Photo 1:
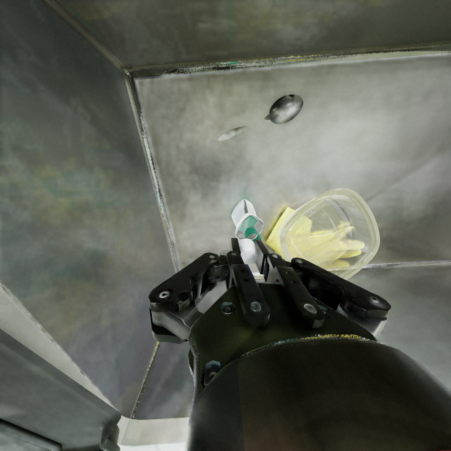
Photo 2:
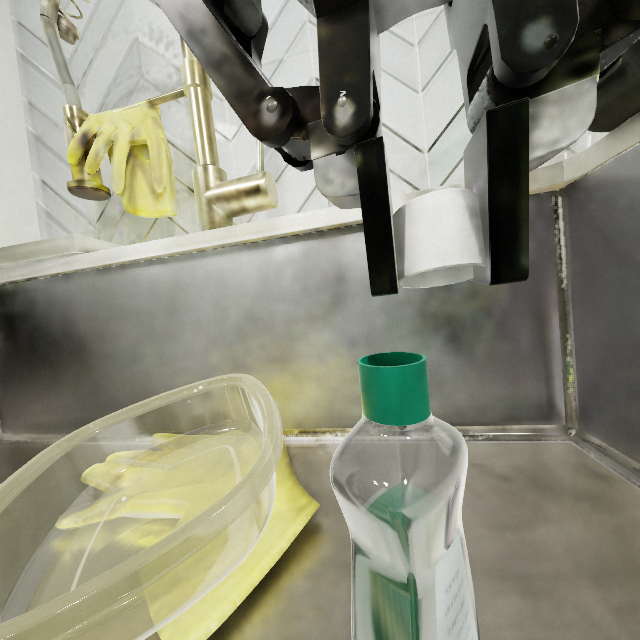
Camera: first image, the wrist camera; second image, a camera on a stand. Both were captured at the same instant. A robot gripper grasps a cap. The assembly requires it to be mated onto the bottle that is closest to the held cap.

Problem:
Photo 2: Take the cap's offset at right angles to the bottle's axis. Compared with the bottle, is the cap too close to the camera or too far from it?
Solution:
Too close

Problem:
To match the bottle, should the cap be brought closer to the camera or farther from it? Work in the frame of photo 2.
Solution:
Farther

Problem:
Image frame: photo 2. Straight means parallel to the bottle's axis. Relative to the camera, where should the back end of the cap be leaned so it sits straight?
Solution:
Toward the camera

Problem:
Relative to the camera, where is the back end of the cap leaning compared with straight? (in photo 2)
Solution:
Away from the camera

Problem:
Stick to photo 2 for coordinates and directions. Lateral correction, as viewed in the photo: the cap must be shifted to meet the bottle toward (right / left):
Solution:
Left
